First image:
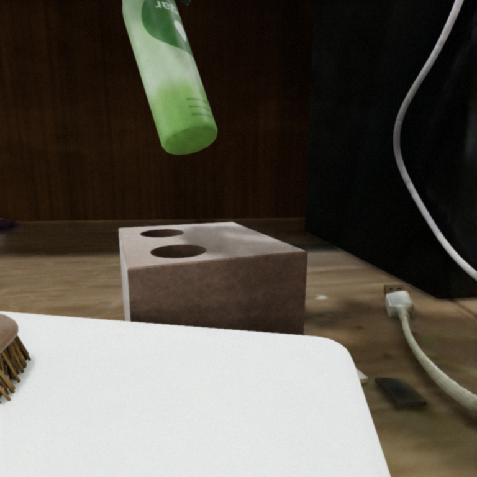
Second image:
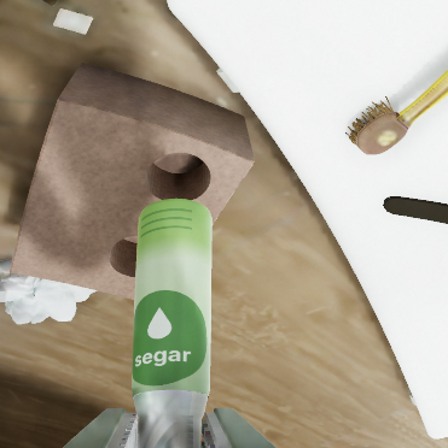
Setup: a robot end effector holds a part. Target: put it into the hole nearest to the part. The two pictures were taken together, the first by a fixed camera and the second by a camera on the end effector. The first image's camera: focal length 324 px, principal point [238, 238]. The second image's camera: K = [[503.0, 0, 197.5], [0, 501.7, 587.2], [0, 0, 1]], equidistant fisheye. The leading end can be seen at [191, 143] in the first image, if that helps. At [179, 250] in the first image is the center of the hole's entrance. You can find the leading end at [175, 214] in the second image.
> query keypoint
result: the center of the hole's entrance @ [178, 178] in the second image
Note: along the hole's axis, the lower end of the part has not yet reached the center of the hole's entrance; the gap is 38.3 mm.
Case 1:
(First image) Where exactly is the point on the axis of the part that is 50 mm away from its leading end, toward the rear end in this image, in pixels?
[149, 13]
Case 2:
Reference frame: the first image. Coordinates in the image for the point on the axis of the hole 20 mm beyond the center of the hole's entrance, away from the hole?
[177, 197]
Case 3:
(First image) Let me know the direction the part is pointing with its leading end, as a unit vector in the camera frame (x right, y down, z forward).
[0.31, 0.94, -0.12]
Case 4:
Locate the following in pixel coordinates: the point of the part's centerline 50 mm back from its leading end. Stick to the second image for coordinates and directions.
[174, 386]
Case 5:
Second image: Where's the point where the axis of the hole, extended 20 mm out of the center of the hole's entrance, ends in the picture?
[177, 207]
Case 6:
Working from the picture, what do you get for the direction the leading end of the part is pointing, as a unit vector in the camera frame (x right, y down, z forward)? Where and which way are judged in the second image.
[0.00, -0.98, -0.19]
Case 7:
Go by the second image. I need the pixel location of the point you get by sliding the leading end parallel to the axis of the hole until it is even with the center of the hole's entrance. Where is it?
[177, 156]
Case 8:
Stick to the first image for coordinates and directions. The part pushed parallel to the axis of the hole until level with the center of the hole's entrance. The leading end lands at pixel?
[194, 254]
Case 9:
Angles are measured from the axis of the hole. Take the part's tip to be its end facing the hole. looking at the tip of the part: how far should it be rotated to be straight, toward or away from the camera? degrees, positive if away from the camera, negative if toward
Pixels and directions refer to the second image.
+26°
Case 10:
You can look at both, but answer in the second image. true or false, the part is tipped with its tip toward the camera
true
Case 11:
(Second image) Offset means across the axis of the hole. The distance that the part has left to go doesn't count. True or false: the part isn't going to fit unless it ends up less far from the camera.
False
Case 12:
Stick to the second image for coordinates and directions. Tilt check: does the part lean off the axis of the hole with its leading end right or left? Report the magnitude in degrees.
Left, 1°
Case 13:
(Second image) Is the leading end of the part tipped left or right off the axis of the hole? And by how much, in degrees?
Left, 1°
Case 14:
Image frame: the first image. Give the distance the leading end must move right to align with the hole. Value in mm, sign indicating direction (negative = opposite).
-5.4
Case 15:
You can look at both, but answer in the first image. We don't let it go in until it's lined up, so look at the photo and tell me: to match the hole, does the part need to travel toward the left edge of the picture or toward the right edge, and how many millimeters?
Toward the left edge, 5.4 mm
